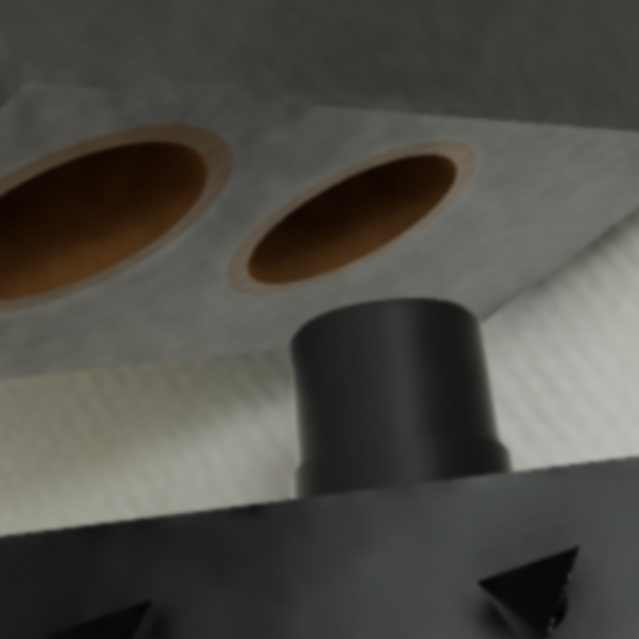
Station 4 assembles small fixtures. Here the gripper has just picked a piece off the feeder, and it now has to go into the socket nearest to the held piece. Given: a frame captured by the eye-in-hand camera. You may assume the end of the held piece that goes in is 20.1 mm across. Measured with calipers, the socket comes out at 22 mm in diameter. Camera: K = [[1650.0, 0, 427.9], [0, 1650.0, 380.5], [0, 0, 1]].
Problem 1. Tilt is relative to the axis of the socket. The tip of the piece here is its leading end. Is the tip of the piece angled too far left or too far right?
Too far right
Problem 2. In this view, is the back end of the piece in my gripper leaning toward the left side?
Yes
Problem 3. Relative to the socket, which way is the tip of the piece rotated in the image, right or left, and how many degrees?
Right, 20.3 degrees
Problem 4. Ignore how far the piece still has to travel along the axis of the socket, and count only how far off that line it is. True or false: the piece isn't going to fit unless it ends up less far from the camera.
False
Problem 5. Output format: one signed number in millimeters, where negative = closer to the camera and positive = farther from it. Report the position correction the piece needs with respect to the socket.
4.5
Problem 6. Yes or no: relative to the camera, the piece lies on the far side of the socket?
No
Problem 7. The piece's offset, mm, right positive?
-2.0 mm
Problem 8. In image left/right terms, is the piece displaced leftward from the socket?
Yes
